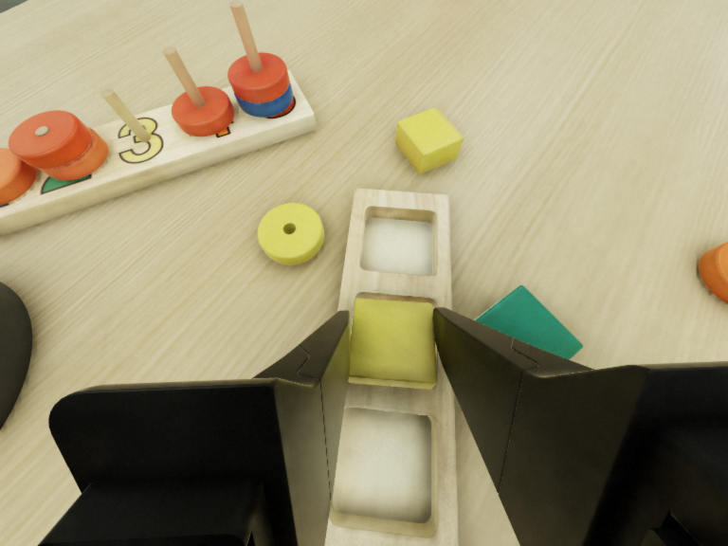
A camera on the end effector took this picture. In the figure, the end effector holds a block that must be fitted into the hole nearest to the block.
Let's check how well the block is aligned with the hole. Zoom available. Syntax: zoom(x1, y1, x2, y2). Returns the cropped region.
zoom(250, 230, 490, 470)
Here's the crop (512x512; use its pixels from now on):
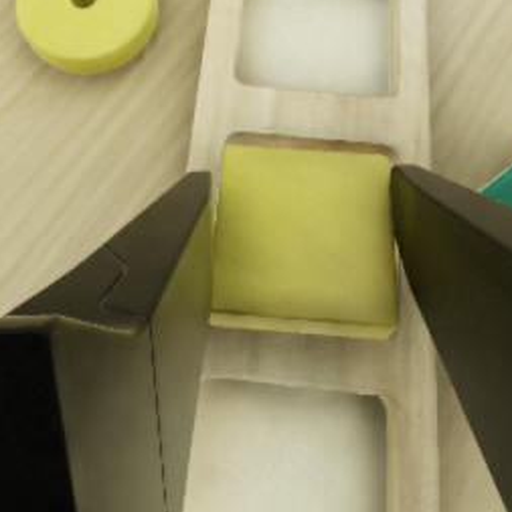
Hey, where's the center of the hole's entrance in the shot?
x=305, y=224
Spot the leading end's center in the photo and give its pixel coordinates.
x=299, y=247
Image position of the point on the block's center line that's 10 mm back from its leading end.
x=304, y=227
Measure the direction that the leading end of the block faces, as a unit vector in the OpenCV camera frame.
[-0.01, 0.56, 0.83]
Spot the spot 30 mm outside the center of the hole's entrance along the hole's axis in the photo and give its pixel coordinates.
x=320, y=190
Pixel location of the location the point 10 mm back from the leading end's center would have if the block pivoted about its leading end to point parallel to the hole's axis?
x=303, y=238
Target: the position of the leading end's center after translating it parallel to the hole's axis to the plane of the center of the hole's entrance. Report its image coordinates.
x=295, y=255
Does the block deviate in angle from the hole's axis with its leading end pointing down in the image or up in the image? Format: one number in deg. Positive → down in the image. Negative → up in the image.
11
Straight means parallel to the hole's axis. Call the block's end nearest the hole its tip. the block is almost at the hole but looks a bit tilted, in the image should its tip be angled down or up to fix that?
its tip should be angled up.
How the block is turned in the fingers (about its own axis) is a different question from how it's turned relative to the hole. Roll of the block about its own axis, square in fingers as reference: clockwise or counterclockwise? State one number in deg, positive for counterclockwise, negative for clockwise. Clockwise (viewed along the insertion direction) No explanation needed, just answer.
-6
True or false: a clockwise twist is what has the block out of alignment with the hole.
False
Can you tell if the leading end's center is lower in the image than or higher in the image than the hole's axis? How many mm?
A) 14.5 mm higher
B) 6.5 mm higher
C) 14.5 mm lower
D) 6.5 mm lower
D
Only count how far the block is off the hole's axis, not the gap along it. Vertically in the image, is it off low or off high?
Low
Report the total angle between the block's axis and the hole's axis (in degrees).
11 degrees
